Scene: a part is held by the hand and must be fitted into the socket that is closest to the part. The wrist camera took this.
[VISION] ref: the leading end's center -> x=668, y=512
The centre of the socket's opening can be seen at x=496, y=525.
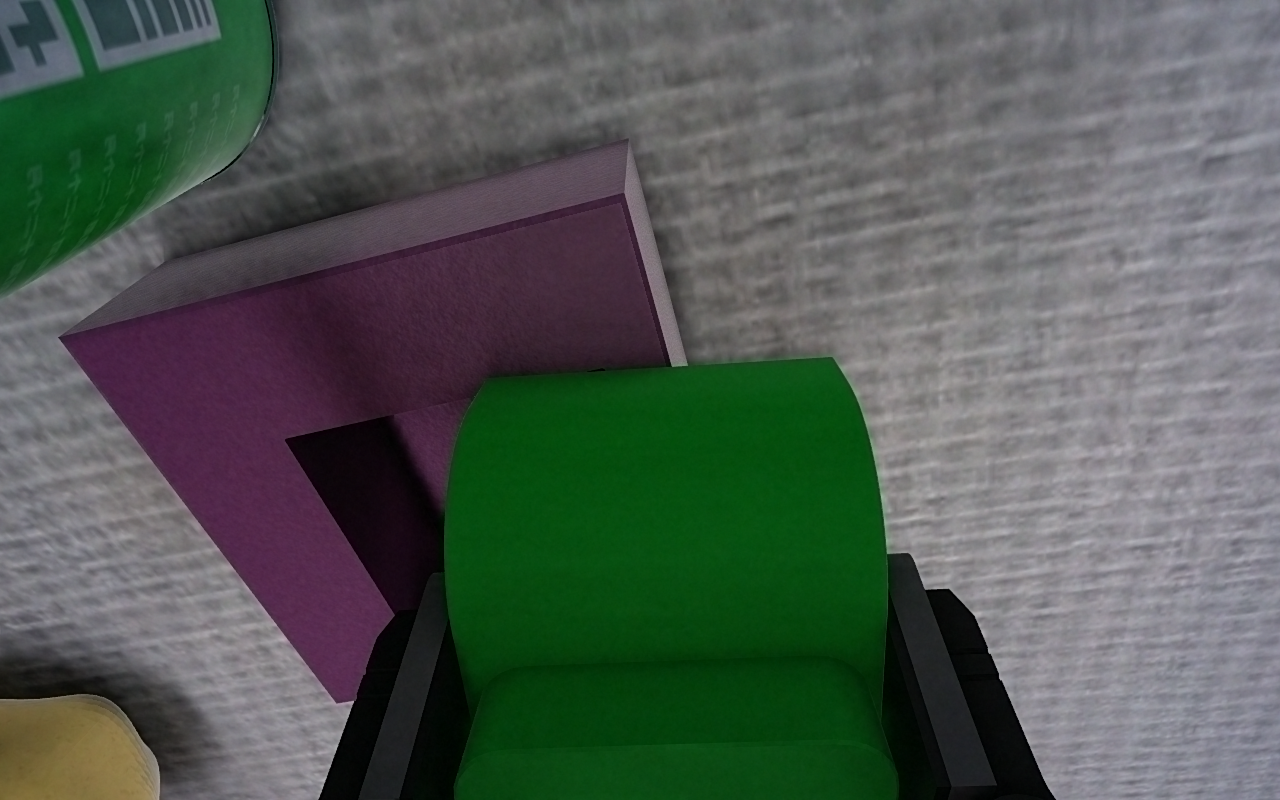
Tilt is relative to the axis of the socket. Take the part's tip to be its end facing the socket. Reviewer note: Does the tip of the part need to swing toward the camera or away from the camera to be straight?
The tip needs to swing 10° toward the camera.

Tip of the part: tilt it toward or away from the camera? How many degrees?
Toward, 10°

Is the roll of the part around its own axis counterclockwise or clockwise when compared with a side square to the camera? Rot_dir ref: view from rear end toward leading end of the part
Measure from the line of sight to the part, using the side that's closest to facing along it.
counterclockwise

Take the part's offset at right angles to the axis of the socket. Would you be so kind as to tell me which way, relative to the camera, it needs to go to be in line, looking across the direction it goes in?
Away from the camera

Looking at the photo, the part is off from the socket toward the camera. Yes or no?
Yes

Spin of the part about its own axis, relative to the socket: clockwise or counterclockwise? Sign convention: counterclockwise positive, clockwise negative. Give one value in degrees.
-10

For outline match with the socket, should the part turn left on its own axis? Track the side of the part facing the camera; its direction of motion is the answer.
yes

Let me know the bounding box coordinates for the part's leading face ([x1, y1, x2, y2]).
[485, 356, 834, 641]

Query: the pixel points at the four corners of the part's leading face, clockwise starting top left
x=485, y=378, x=834, y=356, x=828, y=630, x=529, y=641

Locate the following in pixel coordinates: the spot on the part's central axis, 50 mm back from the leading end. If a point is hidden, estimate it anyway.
x=668, y=718

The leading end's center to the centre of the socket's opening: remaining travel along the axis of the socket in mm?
5.8 mm

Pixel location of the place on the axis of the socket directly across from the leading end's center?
x=491, y=545

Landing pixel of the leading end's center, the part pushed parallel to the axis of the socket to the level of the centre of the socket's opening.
x=667, y=492
